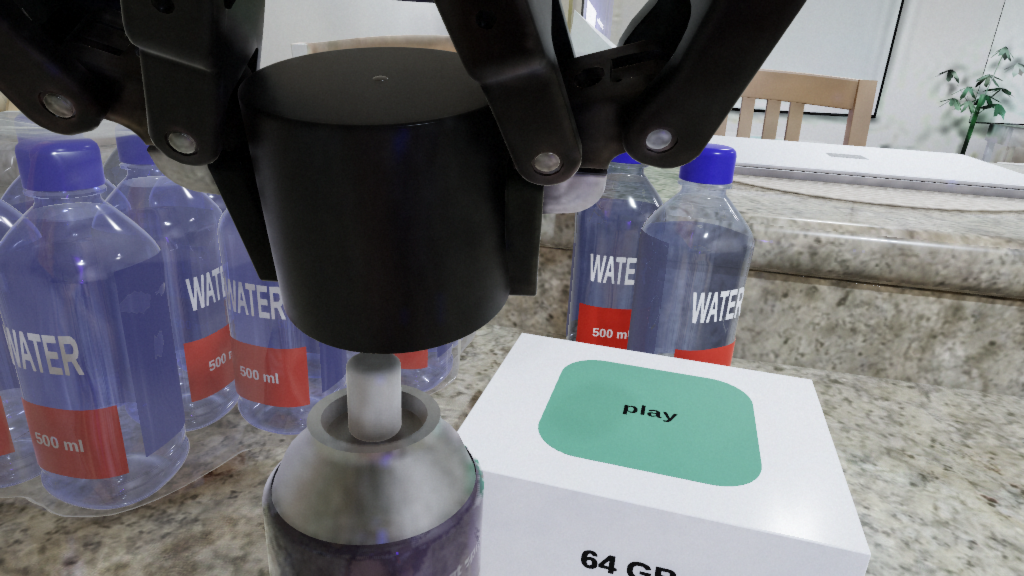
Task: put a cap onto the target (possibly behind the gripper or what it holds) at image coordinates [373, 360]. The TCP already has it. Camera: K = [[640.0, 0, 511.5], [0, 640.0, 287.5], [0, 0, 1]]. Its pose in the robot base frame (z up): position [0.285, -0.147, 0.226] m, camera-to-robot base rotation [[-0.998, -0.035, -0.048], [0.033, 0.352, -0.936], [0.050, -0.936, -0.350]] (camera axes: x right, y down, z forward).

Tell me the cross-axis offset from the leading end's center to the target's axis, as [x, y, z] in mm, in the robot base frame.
[4.5, 10.8, 0.0]
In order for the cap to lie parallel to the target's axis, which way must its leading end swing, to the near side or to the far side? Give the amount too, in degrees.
Near side, 13°
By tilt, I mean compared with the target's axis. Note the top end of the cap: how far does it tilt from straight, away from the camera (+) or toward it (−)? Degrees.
-13°
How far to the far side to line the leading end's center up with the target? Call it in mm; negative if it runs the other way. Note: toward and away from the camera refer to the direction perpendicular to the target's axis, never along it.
-10
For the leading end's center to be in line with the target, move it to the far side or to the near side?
Near side
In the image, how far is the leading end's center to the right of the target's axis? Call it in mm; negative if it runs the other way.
6
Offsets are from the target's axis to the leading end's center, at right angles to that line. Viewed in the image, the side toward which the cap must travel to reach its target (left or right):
Left
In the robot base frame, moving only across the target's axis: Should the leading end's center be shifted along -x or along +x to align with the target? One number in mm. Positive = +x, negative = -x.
4
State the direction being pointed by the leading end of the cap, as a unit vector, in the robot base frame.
[-0.04, -0.23, -0.97]
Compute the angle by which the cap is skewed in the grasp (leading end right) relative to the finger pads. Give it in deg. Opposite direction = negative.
1
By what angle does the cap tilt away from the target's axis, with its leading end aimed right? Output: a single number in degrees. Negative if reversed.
4
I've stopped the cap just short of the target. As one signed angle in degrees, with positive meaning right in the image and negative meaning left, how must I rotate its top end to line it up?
4°
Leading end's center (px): (399, 282)
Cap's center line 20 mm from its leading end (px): (392, 204)
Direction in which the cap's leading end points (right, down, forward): [-0.02, 0.83, 0.56]
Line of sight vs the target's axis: 63°
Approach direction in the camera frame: [-0.05, 0.94, 0.35]
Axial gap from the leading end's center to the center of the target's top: 14 mm
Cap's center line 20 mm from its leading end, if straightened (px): (398, 197)
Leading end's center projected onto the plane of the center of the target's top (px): (400, 339)
